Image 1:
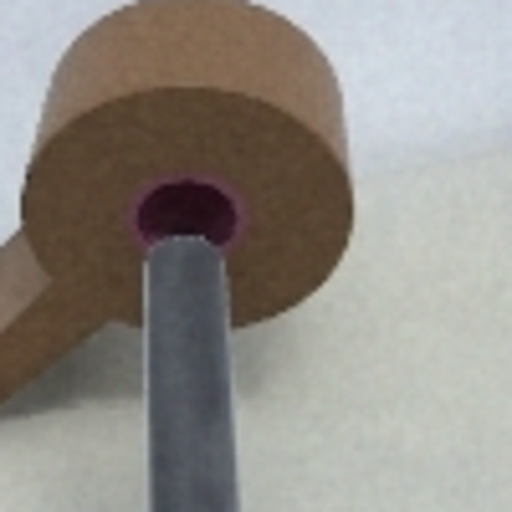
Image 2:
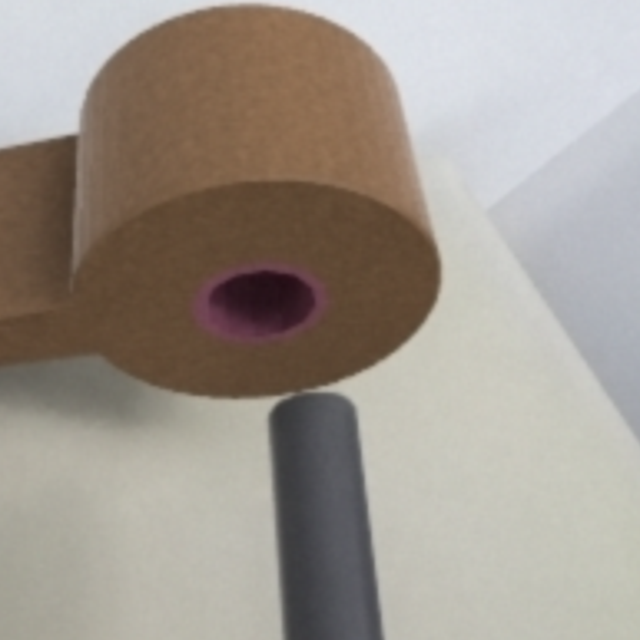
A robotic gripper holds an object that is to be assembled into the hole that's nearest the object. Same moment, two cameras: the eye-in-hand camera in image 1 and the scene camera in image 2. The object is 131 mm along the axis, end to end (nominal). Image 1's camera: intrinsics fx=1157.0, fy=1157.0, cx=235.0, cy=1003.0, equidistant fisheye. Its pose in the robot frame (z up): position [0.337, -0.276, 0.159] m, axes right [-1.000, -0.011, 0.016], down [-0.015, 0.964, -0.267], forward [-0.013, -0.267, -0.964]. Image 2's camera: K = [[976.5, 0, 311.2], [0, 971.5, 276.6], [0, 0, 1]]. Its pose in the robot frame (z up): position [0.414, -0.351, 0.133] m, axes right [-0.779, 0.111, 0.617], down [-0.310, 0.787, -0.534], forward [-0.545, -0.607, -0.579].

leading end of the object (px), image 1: [183, 257]
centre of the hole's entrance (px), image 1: [186, 219]
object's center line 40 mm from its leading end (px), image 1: [193, 480]
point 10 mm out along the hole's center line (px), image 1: [184, 256]
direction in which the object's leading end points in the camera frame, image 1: [-0.05, -0.99, 0.15]
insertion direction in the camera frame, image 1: [0.01, -0.96, 0.27]
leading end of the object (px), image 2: [311, 404]
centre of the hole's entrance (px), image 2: [260, 305]
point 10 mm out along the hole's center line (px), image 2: [266, 365]
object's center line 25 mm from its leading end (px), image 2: [331, 613]
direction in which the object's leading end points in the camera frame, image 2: [-0.09, -0.86, 0.50]
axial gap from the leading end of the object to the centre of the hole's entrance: 19.8 mm
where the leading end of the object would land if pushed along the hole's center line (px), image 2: [295, 277]
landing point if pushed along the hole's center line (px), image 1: [189, 182]
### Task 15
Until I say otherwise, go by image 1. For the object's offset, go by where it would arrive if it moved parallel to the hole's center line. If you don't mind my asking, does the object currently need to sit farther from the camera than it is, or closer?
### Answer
farther
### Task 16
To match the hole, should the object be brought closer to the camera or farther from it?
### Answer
Farther
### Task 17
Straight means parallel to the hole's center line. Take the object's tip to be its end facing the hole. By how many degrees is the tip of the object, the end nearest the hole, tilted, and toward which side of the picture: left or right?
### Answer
4° to the left
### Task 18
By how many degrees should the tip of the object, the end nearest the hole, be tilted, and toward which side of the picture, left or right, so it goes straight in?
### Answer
4° to the right
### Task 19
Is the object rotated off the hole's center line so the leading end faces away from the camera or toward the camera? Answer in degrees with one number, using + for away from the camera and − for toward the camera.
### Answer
-6
